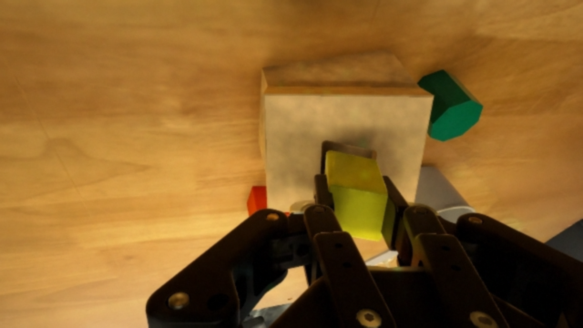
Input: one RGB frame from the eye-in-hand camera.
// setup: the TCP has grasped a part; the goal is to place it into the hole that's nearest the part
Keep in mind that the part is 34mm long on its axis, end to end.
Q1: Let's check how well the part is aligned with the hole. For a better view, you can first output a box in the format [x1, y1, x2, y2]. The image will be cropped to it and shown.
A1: [280, 110, 400, 230]
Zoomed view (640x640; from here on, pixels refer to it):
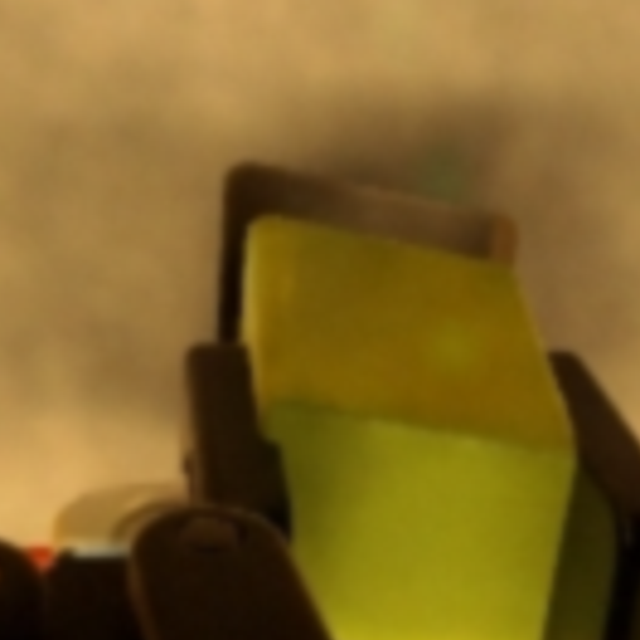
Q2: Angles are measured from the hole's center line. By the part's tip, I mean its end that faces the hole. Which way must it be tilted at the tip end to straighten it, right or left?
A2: left
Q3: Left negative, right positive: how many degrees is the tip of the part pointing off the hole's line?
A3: 2°
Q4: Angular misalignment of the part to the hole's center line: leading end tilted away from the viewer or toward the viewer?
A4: Toward
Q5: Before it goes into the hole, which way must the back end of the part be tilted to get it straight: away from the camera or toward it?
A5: The back end must be tilted 5° toward the camera.
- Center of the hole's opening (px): [362, 323]
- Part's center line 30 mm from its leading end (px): [407, 531]
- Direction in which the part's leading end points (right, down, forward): [0.05, -0.50, 0.87]
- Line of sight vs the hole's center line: 26°
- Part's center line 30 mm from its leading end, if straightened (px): [414, 503]
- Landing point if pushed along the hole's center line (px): [361, 321]
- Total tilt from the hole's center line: 6°
